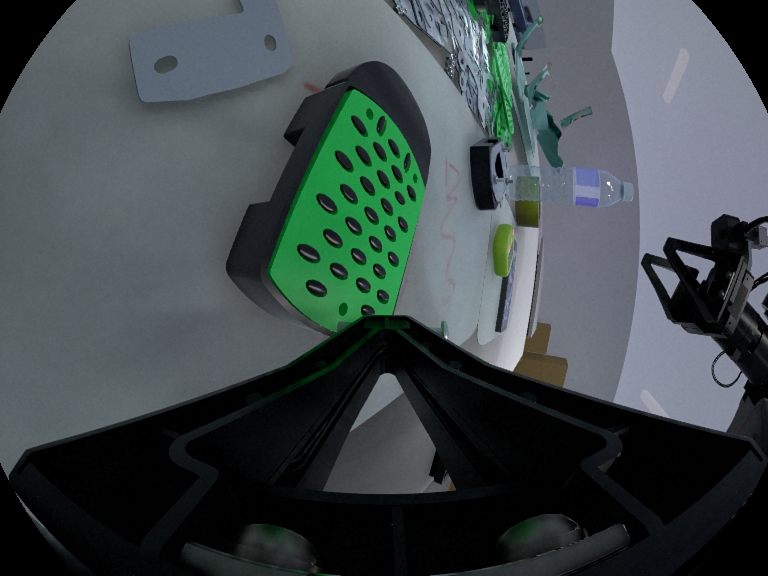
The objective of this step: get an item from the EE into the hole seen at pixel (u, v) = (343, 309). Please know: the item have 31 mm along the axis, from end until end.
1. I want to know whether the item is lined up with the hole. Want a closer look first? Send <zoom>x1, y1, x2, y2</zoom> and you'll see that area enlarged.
<zoom>280, 280, 380, 380</zoom>
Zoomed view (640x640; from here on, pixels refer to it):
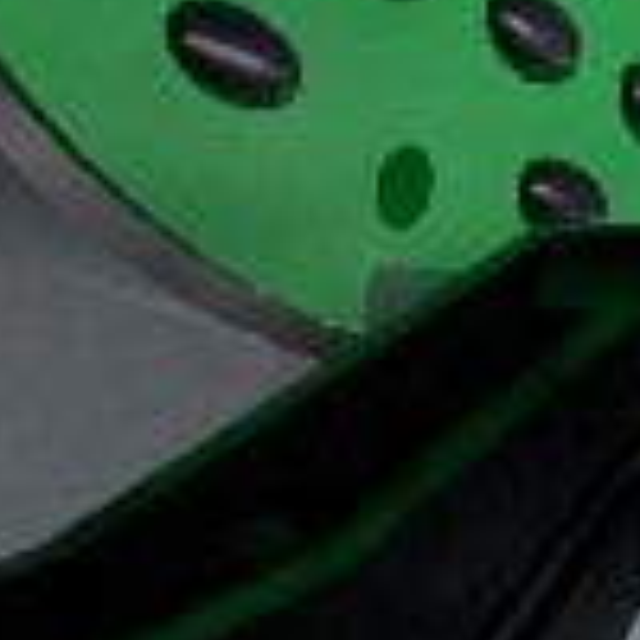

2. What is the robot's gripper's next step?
Tilt the item's back end 9.2 degrees down in the image and 23.0 degrees towards the camera, pivoting on its leading end. Move the item 5.7 mm up in the image and 5.1 mm away from the camera. Then slide it straight in.
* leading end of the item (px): (377, 305)
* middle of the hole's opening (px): (405, 187)
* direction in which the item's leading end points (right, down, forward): [-0.99, -0.05, 0.13]
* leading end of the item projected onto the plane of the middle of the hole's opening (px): (309, 286)
